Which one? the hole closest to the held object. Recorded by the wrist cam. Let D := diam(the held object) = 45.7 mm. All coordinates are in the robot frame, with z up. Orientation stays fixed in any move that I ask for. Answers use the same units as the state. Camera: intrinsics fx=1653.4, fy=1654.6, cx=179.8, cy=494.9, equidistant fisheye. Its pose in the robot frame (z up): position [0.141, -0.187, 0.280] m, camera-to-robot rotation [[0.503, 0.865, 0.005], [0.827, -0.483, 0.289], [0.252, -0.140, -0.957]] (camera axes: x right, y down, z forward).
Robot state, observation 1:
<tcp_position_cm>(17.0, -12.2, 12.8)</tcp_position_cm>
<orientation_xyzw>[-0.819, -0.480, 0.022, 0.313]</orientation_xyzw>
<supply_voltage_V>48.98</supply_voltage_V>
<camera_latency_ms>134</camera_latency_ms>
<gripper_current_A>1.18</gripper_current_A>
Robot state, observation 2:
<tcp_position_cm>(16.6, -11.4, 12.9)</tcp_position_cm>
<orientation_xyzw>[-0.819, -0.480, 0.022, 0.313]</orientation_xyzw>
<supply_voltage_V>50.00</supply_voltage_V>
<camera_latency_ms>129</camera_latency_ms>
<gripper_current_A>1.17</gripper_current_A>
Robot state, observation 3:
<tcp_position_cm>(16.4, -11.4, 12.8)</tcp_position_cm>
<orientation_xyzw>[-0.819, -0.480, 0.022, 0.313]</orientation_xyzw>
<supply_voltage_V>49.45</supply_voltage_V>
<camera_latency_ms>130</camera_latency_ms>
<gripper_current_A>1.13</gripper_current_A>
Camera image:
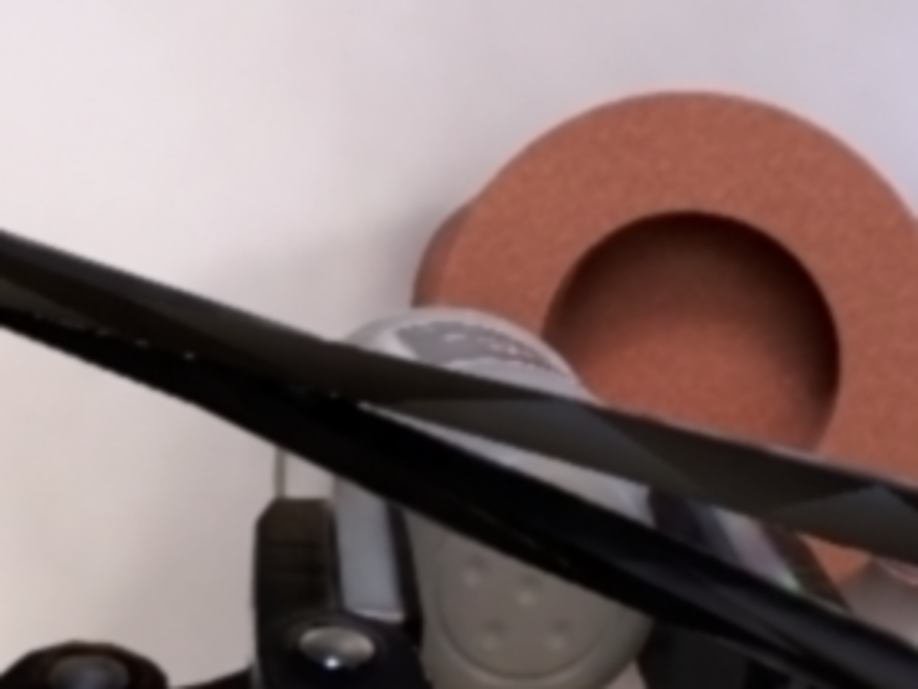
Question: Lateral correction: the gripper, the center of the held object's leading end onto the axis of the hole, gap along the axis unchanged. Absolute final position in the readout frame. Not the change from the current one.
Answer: (17.2, -9.1, 14.9)

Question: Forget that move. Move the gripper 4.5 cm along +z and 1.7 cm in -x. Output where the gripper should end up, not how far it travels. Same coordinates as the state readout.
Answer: (14.7, -11.4, 17.3)
